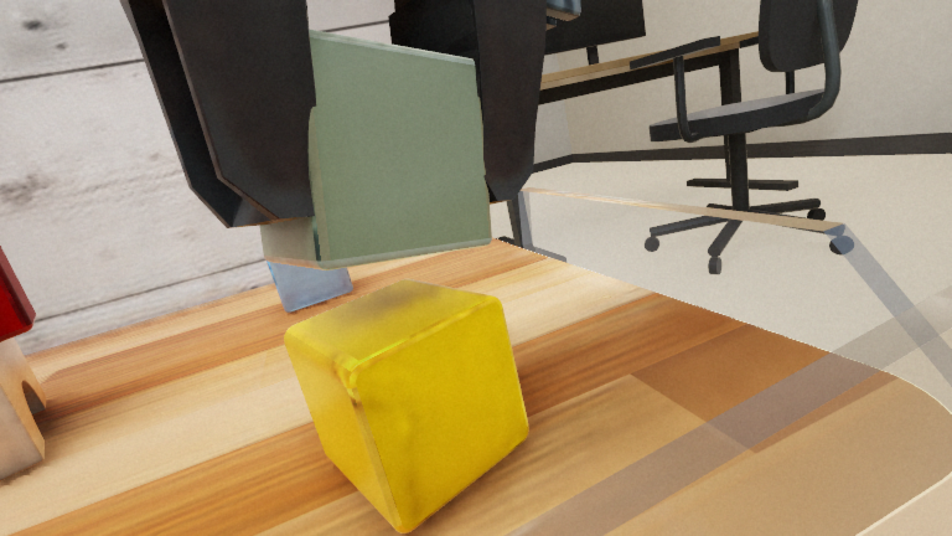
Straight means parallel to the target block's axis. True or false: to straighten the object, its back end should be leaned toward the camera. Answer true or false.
true
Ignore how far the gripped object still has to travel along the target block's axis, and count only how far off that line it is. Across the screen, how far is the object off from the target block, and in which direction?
1.0 mm to the right
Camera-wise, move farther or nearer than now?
Nearer
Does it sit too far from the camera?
Yes.
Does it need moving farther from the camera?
No.
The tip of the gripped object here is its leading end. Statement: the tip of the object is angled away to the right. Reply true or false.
false
